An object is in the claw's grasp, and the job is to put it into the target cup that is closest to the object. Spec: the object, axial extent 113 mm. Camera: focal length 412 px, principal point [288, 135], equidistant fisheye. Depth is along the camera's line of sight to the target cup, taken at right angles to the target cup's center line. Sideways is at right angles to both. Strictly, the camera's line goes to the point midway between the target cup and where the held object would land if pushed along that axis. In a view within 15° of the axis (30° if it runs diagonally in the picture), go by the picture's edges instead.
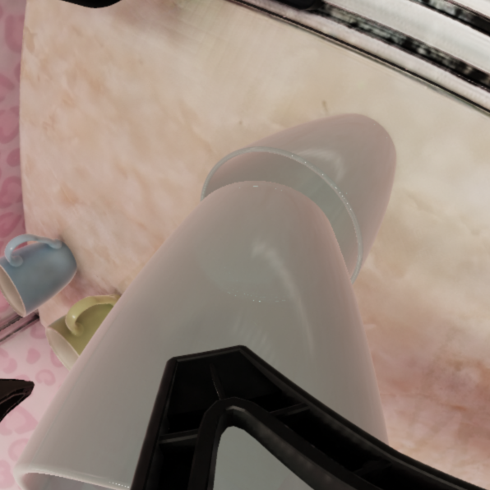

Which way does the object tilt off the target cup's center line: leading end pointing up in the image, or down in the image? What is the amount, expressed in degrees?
Up, 20 deg
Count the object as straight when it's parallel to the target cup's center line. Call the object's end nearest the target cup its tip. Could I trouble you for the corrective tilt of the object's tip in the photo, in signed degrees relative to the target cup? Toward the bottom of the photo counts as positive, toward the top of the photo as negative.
+20°
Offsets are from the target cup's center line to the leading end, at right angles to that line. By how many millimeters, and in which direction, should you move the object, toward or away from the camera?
7 mm away from the camera
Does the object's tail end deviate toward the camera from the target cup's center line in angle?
Yes
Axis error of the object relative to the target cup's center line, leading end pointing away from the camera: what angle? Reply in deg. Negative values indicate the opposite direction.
+12
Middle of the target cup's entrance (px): [272, 235]
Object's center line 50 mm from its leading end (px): [241, 342]
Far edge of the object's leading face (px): [223, 285]
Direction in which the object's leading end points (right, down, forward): [0.06, -0.36, 0.93]
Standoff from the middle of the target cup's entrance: 17 mm
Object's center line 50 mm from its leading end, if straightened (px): [179, 319]
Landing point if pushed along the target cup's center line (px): [280, 225]
